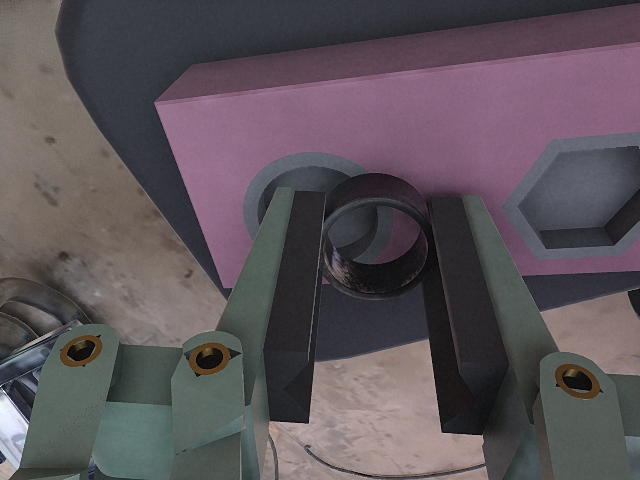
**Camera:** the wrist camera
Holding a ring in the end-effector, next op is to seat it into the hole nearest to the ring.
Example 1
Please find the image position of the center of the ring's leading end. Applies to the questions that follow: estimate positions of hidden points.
(373, 224)
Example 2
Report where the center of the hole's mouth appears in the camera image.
(317, 220)
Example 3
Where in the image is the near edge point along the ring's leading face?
(381, 173)
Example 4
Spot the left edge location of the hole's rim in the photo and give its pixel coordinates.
(257, 211)
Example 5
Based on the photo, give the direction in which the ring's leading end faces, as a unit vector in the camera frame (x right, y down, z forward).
[0.06, -0.50, 0.87]
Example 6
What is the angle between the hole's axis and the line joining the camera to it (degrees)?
35.7°
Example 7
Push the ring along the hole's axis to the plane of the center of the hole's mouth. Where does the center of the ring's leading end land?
(373, 217)
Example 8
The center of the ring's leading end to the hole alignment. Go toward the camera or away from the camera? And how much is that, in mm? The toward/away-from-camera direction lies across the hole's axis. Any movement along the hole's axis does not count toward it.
Away, 3 mm
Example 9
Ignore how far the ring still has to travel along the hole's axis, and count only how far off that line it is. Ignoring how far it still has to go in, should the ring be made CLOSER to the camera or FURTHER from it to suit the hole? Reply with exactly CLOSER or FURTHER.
FURTHER
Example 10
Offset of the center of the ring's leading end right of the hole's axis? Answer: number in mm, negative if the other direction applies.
15
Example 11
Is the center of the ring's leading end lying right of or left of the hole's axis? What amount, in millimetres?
Right, 15 mm
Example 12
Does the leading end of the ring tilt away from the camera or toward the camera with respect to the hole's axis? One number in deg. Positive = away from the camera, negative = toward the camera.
7.8
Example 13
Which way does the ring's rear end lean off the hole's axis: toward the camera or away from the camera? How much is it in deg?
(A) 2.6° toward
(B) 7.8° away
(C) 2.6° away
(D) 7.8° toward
D
